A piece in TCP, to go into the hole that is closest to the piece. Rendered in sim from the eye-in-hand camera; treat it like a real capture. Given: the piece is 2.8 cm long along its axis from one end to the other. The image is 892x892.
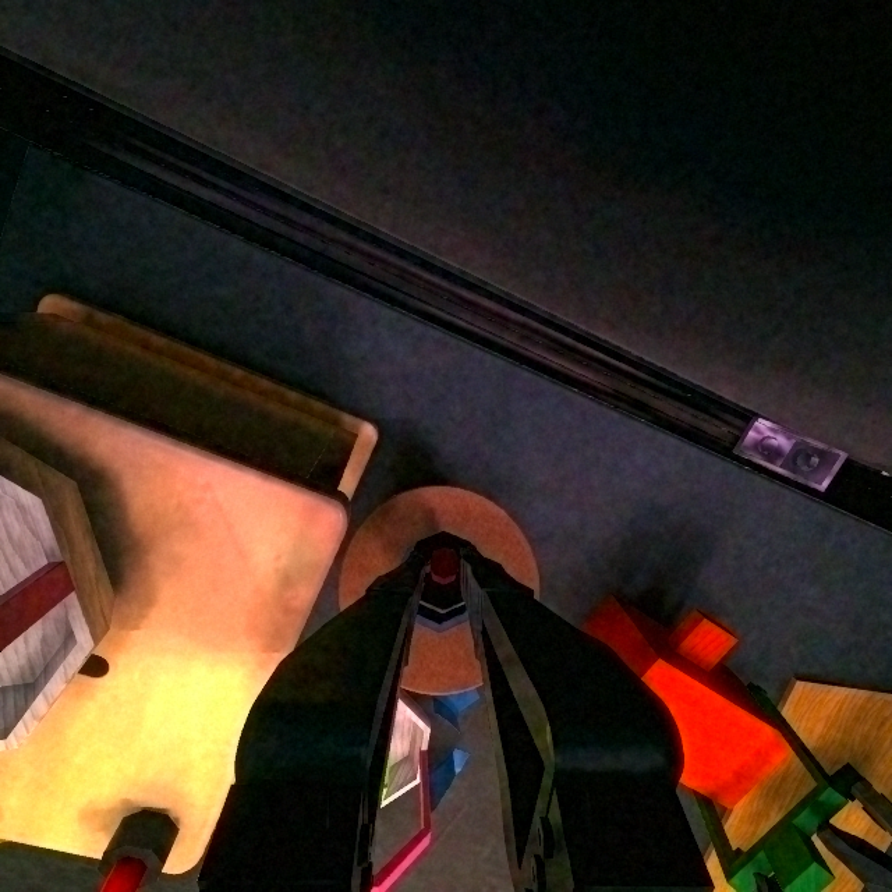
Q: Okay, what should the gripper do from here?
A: Tilt the piece's tail end 3° toward the bottom of the picture, pivoting on its leading end. Move the piece 1.6 mm toward the bottom of the picture. Then guide it straight in.
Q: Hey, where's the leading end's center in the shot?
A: x=442, y=575
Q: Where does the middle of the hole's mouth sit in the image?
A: x=440, y=582
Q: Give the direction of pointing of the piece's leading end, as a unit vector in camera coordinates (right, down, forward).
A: [-0.03, 0.39, 0.92]
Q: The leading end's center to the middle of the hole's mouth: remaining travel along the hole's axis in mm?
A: Unclear when looking along the axis: roughly 9 to 29 mm. A look from the side would settle it.
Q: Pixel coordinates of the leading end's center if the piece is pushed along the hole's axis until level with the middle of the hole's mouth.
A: x=441, y=577
